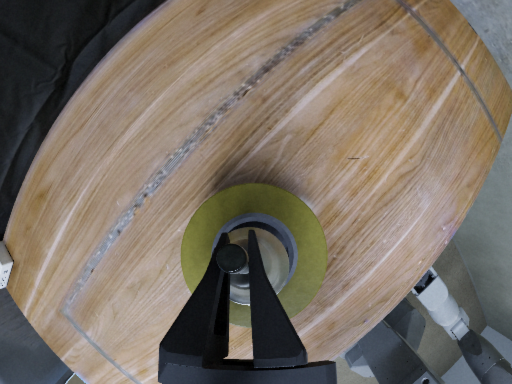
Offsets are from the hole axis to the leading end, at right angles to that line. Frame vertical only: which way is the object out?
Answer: Toward the bottom
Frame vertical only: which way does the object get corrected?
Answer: Toward the top
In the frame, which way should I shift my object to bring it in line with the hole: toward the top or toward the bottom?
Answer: top
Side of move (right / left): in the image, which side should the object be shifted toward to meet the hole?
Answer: Right
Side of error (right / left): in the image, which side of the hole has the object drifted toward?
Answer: Left
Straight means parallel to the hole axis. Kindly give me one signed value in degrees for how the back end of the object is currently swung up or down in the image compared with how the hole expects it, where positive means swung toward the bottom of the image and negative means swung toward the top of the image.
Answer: -3°
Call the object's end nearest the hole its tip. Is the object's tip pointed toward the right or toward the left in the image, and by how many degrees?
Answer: Toward the right, 4°
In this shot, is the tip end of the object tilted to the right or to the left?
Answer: It's tilted to the right.
